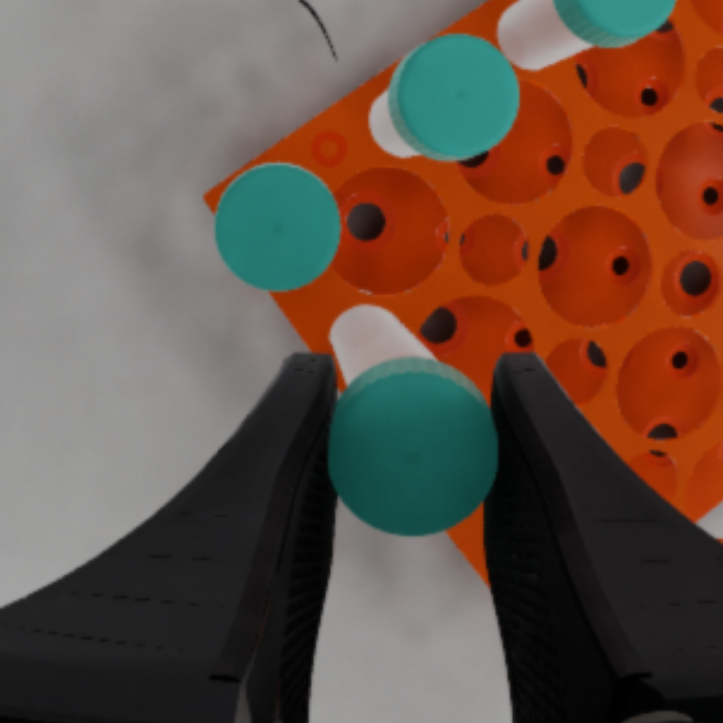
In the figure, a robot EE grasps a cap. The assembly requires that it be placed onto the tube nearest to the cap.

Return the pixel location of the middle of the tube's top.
(408, 403)
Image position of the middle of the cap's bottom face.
(411, 438)
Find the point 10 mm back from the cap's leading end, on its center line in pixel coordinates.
(413, 456)
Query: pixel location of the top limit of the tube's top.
(408, 353)
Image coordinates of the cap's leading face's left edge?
(328, 438)
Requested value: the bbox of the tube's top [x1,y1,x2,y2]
[357, 353, 459, 452]
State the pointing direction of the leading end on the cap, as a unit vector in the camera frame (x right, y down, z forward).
[0.00, 0.04, 1.00]
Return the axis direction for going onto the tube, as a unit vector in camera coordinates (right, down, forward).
[-0.12, -0.02, 0.99]
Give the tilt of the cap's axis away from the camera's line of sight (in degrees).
13°
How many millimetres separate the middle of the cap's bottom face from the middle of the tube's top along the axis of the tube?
33.4 mm
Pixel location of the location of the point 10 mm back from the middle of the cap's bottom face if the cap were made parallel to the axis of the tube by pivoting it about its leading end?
(423, 461)
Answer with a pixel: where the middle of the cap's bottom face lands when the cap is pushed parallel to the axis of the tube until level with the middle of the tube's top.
(383, 382)
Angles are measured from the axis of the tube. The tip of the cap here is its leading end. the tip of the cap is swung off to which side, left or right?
right
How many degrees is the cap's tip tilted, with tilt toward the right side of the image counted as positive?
7°
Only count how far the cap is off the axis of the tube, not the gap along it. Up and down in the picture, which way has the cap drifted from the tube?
Up
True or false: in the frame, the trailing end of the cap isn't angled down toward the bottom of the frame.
True
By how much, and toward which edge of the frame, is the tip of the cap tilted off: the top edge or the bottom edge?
3° toward the bottom edge
